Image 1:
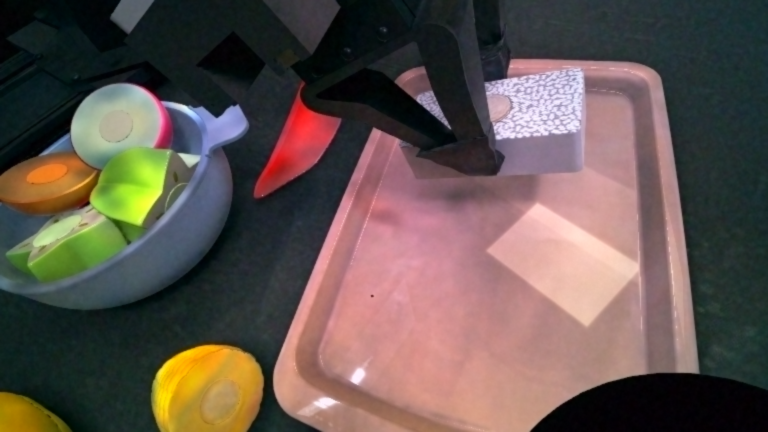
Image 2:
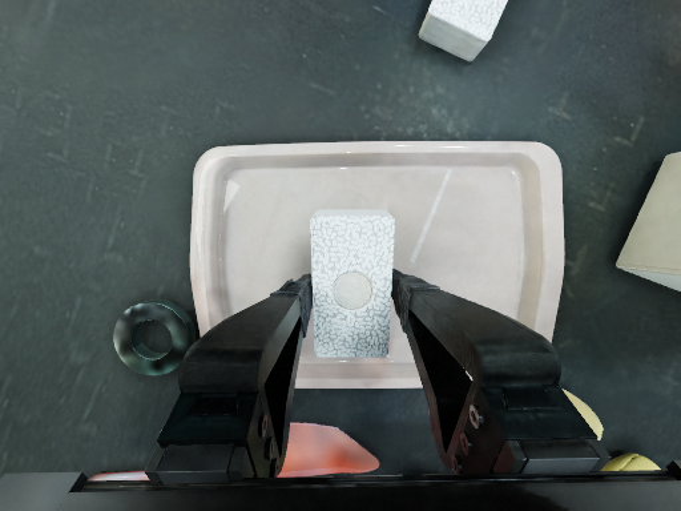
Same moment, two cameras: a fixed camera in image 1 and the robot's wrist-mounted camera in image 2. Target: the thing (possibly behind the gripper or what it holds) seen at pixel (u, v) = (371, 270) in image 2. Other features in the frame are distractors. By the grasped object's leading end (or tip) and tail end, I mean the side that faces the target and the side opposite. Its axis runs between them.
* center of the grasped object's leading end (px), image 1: (496, 146)
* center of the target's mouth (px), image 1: (491, 201)
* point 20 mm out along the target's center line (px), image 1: (490, 173)
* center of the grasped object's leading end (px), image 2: (351, 276)
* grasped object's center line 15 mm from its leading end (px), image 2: (352, 287)
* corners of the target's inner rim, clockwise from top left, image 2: (197, 157), (546, 155), (531, 374), (209, 376)
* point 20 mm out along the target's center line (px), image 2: (374, 276)
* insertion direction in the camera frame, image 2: [0.00, -0.11, 0.99]
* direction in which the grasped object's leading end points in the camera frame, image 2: [0.01, -0.28, 0.96]
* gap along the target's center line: 23.7 mm
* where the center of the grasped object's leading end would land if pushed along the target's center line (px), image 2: (349, 269)
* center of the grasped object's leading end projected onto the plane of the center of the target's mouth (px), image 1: (496, 180)
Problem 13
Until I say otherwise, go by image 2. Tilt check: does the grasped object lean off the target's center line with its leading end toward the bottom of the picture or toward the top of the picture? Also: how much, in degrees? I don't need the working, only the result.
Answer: 10° up
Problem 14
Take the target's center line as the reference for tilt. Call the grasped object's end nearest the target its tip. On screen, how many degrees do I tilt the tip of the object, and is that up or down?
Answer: 10°, down
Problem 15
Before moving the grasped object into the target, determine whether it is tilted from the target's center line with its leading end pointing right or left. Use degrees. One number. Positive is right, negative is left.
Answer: 0
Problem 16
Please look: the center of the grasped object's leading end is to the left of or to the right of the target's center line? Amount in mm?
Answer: 13.1 mm left
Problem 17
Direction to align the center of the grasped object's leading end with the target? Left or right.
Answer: right
